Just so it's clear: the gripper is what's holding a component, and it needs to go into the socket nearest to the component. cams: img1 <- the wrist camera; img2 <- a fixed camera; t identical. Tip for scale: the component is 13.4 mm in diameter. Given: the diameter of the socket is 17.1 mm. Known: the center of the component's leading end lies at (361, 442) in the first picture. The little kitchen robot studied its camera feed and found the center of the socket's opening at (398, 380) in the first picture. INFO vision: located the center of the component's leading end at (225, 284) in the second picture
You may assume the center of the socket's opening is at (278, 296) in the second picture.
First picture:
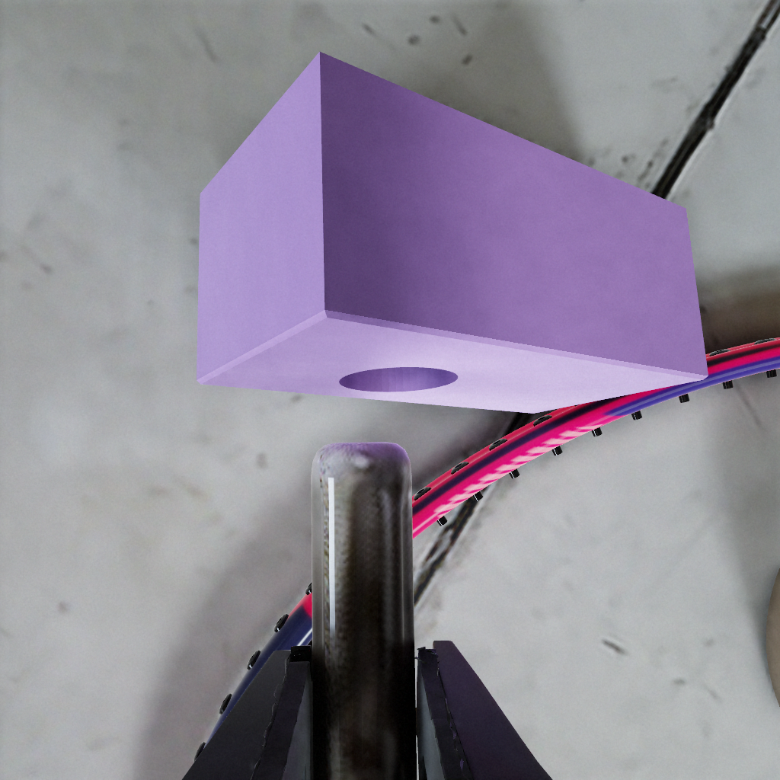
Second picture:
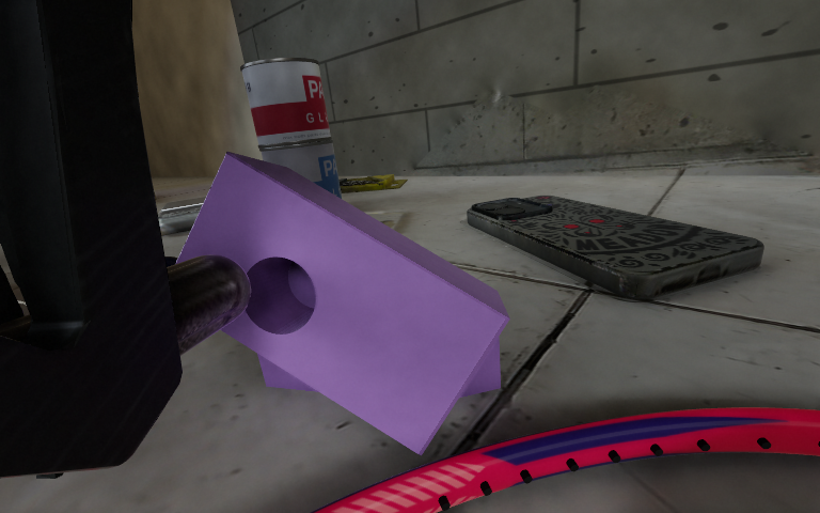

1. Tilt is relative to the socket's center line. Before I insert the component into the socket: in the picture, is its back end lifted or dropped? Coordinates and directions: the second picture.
Dropped
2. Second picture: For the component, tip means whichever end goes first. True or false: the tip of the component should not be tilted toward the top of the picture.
True
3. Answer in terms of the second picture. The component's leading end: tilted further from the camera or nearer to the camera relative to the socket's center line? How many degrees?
Nearer, 3°
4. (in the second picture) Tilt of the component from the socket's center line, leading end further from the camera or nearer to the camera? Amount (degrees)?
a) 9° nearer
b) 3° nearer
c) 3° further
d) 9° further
b
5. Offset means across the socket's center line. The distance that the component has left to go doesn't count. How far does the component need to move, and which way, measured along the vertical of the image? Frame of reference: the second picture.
6.0 mm toward the bottom
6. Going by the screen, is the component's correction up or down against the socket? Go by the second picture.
The correction is down on the screen.
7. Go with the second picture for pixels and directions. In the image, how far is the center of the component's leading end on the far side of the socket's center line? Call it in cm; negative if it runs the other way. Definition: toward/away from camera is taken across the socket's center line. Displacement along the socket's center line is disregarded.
+0.41
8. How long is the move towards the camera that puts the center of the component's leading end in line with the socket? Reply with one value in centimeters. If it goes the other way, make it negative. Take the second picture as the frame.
+0.41
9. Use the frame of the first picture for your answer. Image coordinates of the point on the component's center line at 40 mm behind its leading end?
(365, 751)
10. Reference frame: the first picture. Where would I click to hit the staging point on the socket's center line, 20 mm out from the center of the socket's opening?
(404, 522)
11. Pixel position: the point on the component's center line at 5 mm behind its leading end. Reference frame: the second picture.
(208, 292)
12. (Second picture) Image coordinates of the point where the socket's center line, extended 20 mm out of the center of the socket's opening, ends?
(220, 322)
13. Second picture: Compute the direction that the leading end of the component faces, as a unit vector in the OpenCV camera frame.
[0.14, -0.23, 0.96]
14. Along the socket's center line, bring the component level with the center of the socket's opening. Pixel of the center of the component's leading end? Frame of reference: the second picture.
(251, 276)
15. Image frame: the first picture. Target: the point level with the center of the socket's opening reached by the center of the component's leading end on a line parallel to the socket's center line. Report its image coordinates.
(359, 374)
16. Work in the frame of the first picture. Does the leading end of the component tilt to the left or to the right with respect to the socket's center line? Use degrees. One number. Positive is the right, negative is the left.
+1
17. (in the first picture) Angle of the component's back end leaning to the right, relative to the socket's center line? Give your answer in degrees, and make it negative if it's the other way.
-1
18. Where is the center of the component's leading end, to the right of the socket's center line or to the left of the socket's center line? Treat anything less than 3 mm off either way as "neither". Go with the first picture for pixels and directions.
Left
